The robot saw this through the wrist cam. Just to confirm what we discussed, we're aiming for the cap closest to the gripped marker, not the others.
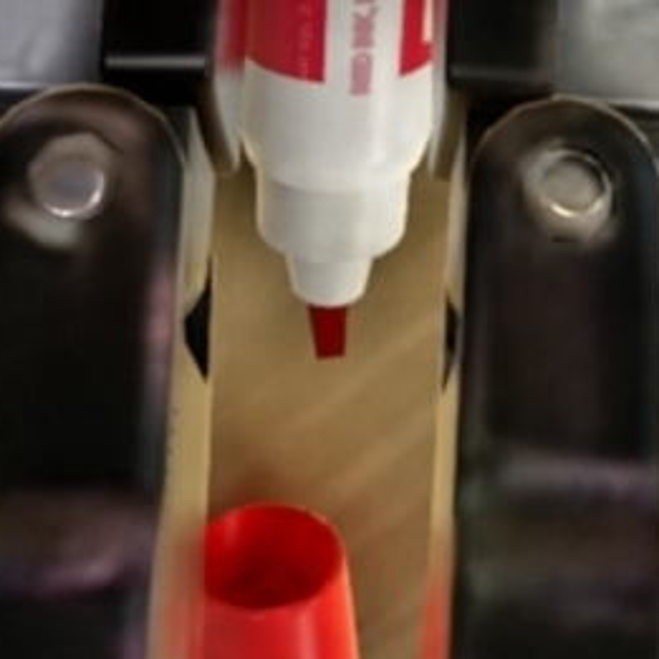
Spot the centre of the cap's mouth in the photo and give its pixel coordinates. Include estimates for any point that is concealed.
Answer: (264, 557)
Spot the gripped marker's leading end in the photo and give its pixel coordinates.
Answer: (328, 350)
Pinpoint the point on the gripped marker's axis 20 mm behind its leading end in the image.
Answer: (335, 158)
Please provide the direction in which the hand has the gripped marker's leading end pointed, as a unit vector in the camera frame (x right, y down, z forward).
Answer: [-0.07, 0.90, 0.43]
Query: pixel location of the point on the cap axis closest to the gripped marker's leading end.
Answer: (252, 353)
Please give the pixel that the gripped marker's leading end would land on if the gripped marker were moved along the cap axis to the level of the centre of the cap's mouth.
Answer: (335, 553)
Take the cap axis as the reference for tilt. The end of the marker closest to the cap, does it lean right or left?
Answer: It leans left.
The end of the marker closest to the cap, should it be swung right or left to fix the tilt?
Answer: It should be swung right.
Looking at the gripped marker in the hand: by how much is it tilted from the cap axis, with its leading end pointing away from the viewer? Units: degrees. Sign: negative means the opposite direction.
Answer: 1.1
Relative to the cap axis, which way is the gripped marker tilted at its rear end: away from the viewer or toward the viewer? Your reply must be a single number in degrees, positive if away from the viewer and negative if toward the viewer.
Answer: -1.1
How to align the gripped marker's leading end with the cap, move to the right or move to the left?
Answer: Left
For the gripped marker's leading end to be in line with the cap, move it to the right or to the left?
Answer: Left
